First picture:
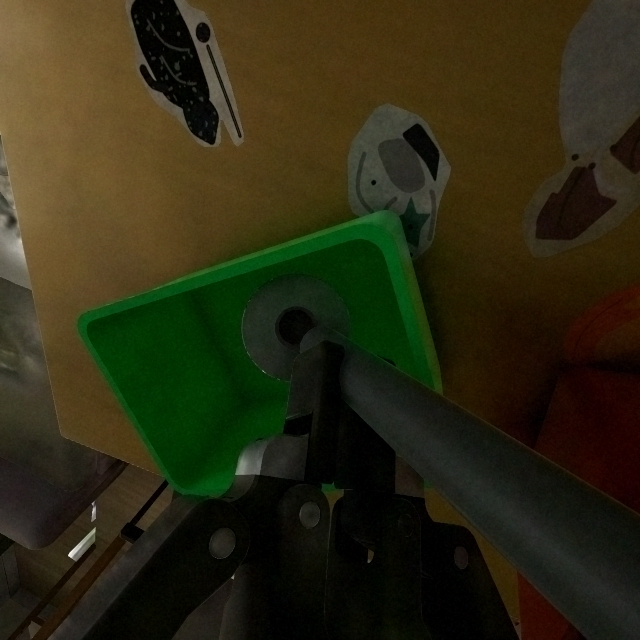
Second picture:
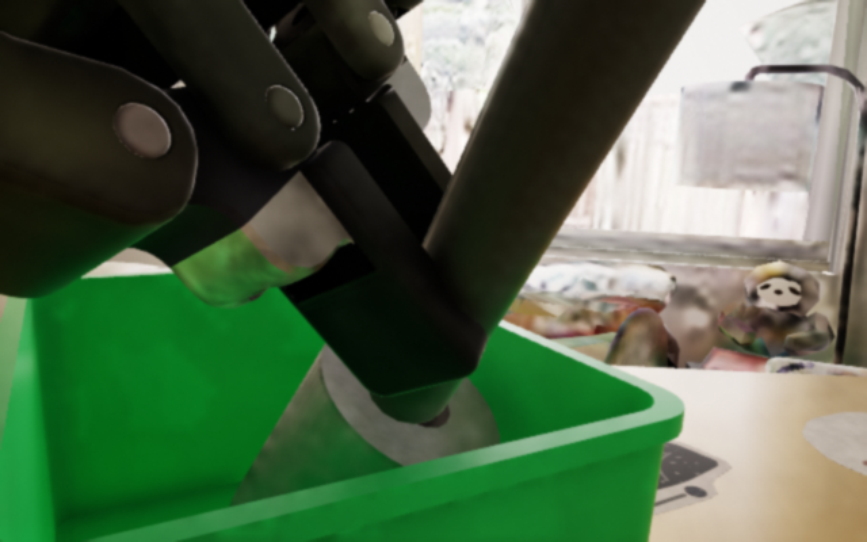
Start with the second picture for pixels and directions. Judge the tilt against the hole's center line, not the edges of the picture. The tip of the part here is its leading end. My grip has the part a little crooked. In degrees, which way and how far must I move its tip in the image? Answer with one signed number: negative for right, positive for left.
4°
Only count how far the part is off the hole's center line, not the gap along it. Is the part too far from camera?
No
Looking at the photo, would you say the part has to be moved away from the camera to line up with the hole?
Yes
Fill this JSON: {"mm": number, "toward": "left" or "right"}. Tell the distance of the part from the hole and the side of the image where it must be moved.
{"mm": 2.1, "toward": "right"}
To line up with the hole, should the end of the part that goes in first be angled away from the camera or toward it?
toward
